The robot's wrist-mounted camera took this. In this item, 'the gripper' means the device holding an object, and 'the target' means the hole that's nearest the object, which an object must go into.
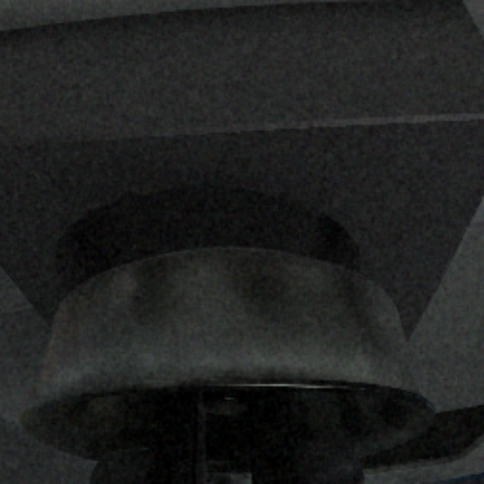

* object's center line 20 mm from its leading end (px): [226, 396]
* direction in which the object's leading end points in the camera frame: [0.00, -0.76, 0.65]
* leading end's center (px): [225, 308]
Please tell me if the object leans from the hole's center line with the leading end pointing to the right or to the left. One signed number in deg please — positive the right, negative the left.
0
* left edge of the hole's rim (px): [58, 276]
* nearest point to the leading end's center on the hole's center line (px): [206, 330]
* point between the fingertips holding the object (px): [223, 326]
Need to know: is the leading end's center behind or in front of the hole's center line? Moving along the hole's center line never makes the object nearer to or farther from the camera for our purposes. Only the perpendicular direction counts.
in front
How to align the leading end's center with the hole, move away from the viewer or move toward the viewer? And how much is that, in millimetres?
12.6 mm away
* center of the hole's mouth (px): [207, 279]
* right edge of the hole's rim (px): [357, 277]
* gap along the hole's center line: 13.6 mm
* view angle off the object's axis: 65°
